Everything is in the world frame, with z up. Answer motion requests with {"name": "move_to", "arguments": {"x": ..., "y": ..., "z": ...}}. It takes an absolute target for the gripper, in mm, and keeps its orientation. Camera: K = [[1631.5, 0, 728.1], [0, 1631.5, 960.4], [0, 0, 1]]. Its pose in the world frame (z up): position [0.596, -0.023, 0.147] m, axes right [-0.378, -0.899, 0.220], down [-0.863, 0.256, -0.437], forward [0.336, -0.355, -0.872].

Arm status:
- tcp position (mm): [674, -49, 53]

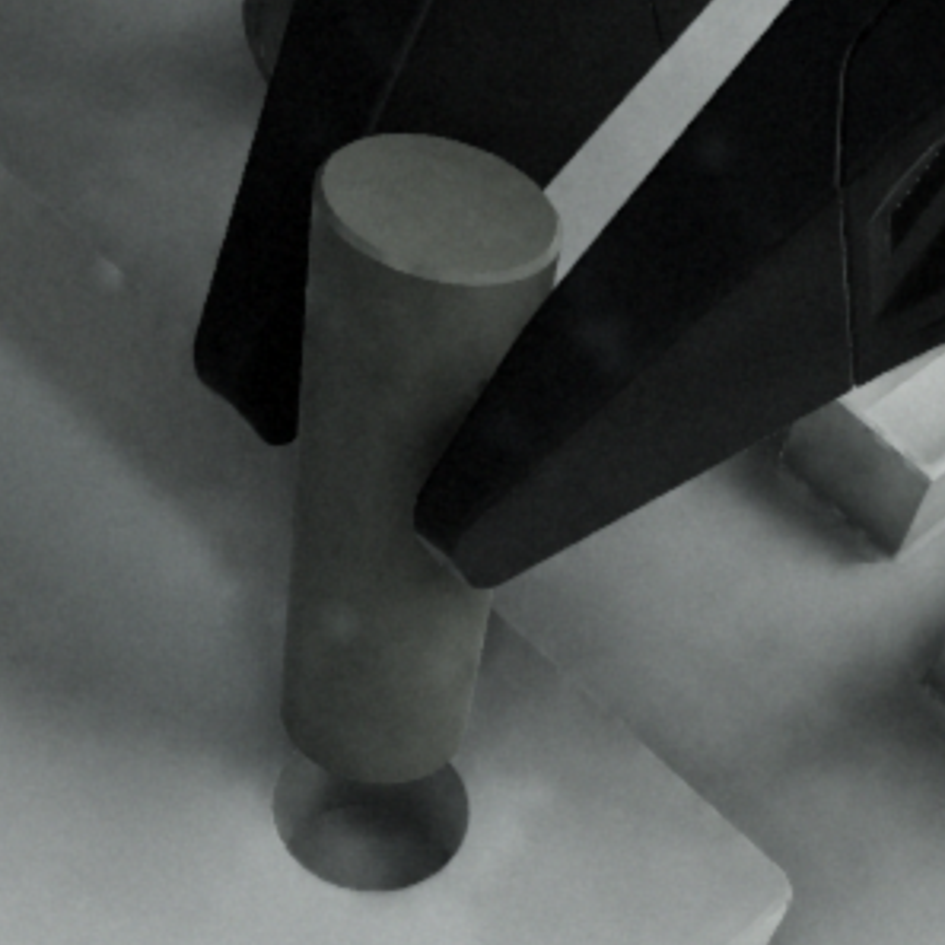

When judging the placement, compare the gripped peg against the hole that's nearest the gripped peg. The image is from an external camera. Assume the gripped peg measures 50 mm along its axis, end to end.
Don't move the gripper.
{"name": "move_to", "arguments": {"x": 674, "y": -49, "z": 53}}

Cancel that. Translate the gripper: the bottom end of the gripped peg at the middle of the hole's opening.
{"name": "move_to", "arguments": {"x": 667, "y": -47, "z": 50}}
